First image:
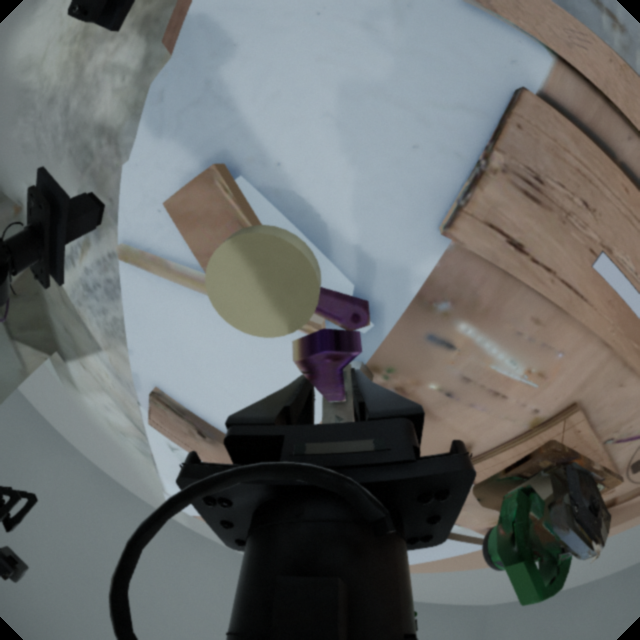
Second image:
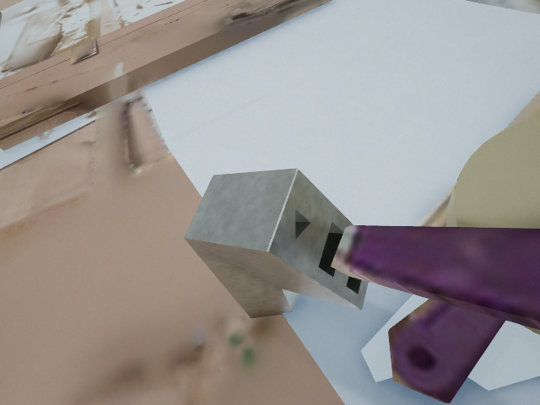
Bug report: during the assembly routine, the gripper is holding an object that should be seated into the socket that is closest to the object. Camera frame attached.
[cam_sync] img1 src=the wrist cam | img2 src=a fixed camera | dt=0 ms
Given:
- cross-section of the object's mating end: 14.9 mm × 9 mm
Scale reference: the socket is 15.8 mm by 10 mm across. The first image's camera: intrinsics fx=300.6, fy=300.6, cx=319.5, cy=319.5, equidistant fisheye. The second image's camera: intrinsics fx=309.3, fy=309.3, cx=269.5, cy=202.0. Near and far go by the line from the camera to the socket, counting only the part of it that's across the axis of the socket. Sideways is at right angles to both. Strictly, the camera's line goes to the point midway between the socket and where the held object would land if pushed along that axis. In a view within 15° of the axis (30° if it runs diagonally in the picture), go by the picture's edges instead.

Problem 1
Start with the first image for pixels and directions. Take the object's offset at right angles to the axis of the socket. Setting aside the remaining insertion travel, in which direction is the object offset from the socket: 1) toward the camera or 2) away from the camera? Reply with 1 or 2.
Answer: 1

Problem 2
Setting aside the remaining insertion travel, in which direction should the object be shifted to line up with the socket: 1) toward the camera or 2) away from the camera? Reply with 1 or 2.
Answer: 2

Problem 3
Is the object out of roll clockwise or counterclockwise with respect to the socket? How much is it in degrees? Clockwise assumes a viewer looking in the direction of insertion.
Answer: 1.7° counterclockwise

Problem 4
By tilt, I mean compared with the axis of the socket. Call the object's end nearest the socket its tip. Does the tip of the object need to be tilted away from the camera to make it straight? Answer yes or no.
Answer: no

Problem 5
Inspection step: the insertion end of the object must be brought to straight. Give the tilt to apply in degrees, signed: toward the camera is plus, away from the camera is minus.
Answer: 12.9°

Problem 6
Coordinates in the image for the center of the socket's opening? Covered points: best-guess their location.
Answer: (337, 397)

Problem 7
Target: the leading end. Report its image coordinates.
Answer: (337, 396)

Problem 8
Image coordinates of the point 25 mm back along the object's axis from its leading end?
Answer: (334, 390)

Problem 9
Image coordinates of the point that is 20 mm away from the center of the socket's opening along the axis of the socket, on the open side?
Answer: (333, 388)

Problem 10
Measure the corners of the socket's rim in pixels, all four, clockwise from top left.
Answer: (328, 392), (347, 391), (347, 402), (328, 403)

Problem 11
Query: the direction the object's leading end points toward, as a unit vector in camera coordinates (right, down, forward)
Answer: [0.13, 0.41, 0.90]

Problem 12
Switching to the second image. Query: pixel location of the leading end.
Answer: (346, 250)

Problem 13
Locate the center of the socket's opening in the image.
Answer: (332, 249)

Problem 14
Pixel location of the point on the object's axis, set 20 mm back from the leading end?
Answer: (405, 259)

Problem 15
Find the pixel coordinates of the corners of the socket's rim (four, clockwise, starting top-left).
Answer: (332, 221), (345, 233), (333, 277), (318, 267)

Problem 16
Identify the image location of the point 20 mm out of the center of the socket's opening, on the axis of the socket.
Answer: (393, 257)

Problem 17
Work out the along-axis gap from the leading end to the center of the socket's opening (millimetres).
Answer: 6.0

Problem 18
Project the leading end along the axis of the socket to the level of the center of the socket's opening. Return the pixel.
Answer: (330, 248)

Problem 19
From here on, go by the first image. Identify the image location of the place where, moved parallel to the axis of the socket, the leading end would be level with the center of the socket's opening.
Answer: (338, 399)
